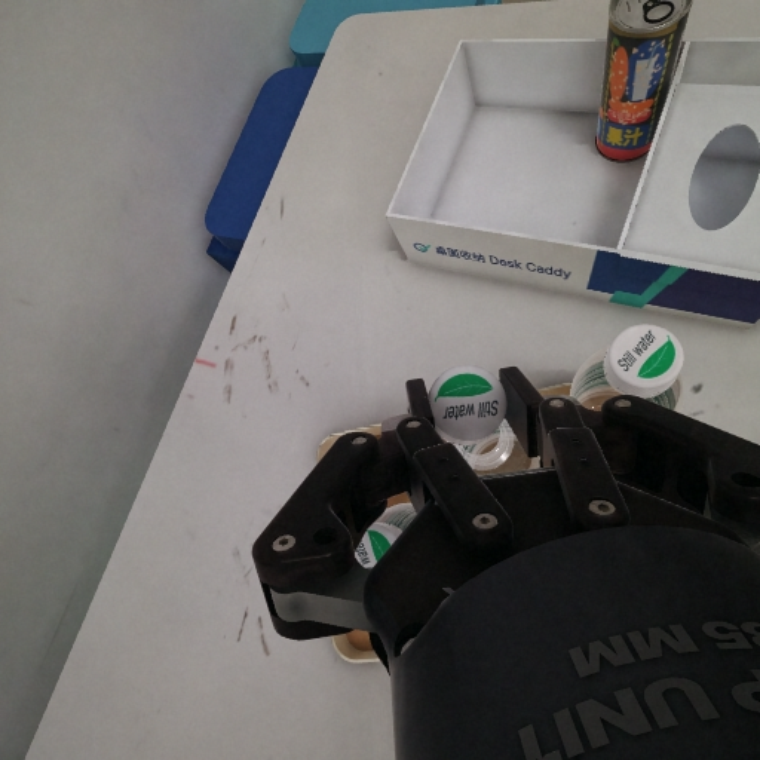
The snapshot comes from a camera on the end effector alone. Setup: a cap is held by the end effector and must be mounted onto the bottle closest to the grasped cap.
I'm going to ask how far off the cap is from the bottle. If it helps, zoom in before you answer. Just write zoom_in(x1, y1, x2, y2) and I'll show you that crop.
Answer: zoom_in(410, 360, 560, 510)
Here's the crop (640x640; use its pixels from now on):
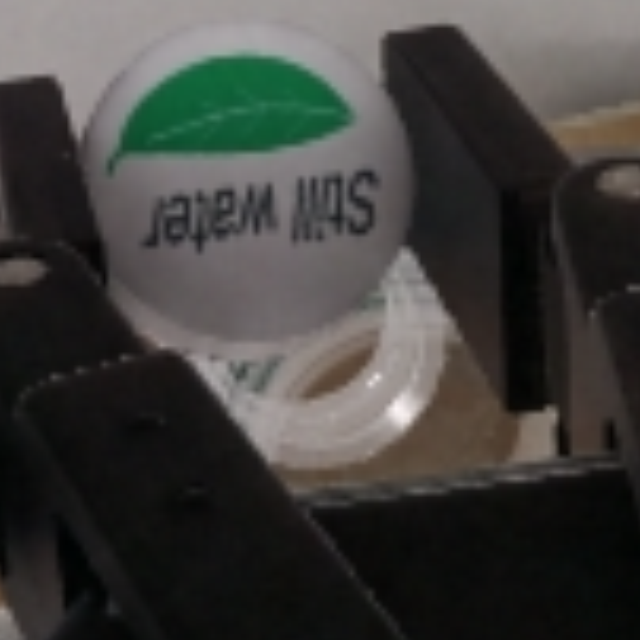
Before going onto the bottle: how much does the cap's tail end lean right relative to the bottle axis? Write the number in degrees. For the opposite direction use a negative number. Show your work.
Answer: Lower end at (229, 200)
10 mm back along its center line: (241, 184)
If it were straight, that would be at (212, 176)
The difference has a component of 27.4 px right
At about 10.36 px/mm, that's 27.4 / 10.36 = 2.6 mm
Its tail end leans asin(2.6 / 10) = 15° that way, so its lower end points left
Final answer: 15
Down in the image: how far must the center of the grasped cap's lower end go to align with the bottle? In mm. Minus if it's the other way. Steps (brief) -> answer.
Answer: Lower end at (229, 200), bottle at (290, 308)
Gap along the axis ≈ 35.0 mm
Pushed straight on, it lands at (280, 272)
Its miss has a component of 36.6 px up in the image
Scale that way ≈ 8.49 px/mm
Offset = 36.6 / 8.49 = 4.3 mm
Final answer: 4.3
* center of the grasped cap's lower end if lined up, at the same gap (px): (240, 241)
